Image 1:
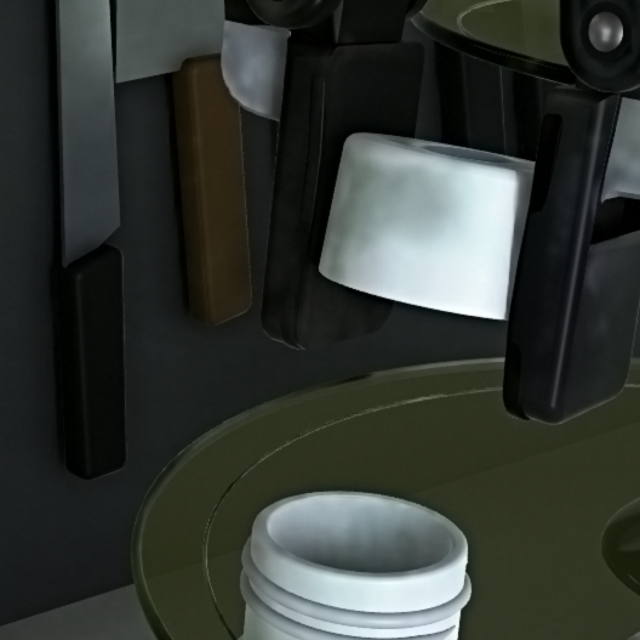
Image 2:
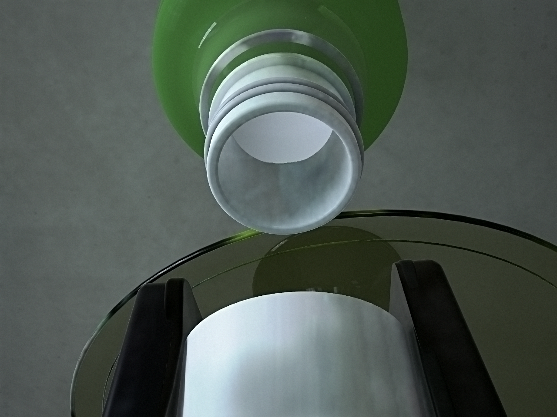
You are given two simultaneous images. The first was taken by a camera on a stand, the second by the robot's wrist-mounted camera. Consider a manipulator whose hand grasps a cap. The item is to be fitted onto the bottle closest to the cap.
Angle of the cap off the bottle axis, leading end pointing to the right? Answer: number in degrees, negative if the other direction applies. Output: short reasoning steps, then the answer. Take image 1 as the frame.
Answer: Leading end at (440, 293)
10 mm back along its center line: (456, 211)
If it were straight, that would be at (448, 212)
The difference has a component of 7.9 px to the right
At about 8.42 px/mm, that's 7.9 / 8.42 = 0.9 mm
Its rear end leans asin(0.9 / 10) = 5° that way, so its leading end points to the left
Answer: -5
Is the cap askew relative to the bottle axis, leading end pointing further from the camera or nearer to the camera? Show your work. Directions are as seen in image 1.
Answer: Leading end at (440, 293)
10 mm back along its center line: (456, 211)
If it were straight, that would be at (448, 212)
The difference has a component of 2.9 px further from the camera
At about 1.99 px/mm, that's 2.9 / 1.99 = 1.5 mm
Its rear end leans asin(1.5 / 10) = 9° that way, so its leading end points nearer to the camera
Answer: Nearer
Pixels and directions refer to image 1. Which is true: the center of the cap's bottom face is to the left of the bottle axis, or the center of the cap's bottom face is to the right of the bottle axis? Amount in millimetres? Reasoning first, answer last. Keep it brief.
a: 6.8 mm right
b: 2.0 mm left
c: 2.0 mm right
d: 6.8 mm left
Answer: Leading end at (440, 293), bottle at (360, 531)
Gap along the axis ≈ 27.2 mm
Pushed straight on, it lands at (419, 503)
Its miss has a component of 56.2 px to the right
Scale that way ≈ 8.25 px/mm
Offset = 56.2 / 8.25 = 6.8 mm
Answer: a
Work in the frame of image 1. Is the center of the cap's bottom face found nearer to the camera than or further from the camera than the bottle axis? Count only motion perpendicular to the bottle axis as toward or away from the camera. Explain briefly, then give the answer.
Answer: Image 1: leading end at (440, 293), bottle at (360, 531)
Image 2: leading end at (295, 357), bottle at (284, 174)
Let g be the gap along the axis, d the offset away from image 1's camera, and s the offset to the right in image 1
s ≈ 6.8 mm
In image 1 it looks 29.1 mm out along the axis: 0.92 g + 0.39 d - 0.01 s = 29.1
In image 2 it looks 0.1 mm across the axis (right is positive): 0.55 d - 0.83 s = 0.1
Solving: g = 27.3 mm, d = 10.4 mm
Answer: Further
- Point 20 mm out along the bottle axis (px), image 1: (375, 371)
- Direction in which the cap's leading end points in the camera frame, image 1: [-0.18, 0.97, 0.13]
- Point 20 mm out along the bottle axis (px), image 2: (288, 251)
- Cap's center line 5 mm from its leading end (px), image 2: (297, 393)
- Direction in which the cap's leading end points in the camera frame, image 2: [-0.03, -0.70, 0.72]
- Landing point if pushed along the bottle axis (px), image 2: (288, 234)
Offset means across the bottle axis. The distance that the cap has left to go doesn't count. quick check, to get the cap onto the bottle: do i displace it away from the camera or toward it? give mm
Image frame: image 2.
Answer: toward the camera, 12.4 mm
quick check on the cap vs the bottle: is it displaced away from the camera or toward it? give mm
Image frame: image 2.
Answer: away from the camera, 12.4 mm
